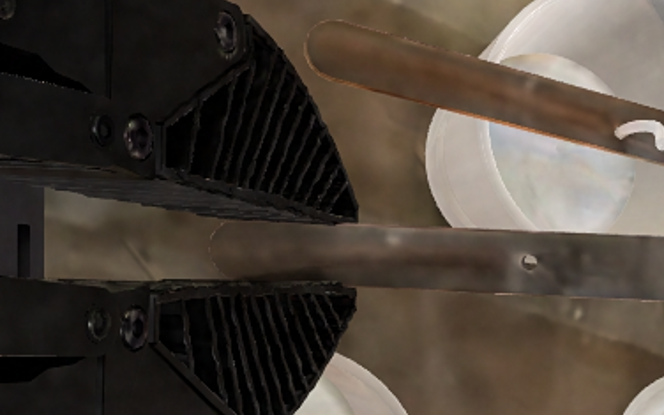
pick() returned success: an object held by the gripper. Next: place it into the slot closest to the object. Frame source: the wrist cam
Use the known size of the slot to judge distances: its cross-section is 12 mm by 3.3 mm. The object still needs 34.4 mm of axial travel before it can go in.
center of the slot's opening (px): (23, 258)
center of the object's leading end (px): (211, 249)
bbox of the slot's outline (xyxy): [16, 223, 30, 292]
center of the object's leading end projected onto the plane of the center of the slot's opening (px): (24, 244)
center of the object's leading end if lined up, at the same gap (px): (210, 263)

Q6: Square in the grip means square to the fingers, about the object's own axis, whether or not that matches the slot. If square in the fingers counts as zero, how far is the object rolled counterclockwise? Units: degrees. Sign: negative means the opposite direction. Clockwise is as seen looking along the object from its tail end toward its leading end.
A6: 9

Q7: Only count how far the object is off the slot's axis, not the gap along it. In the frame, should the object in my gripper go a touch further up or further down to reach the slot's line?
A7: down

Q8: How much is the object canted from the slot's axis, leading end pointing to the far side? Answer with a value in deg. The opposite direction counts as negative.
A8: 1

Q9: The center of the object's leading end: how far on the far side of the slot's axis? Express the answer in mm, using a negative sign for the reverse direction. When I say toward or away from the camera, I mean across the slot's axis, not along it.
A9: 0.4

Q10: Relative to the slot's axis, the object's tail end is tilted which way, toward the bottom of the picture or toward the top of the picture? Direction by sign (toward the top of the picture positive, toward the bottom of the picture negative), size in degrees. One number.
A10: -1

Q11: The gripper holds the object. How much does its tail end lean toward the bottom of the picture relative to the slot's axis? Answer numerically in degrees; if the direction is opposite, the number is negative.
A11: 1

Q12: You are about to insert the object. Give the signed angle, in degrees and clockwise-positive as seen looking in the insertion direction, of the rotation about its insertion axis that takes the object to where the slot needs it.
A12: +10°
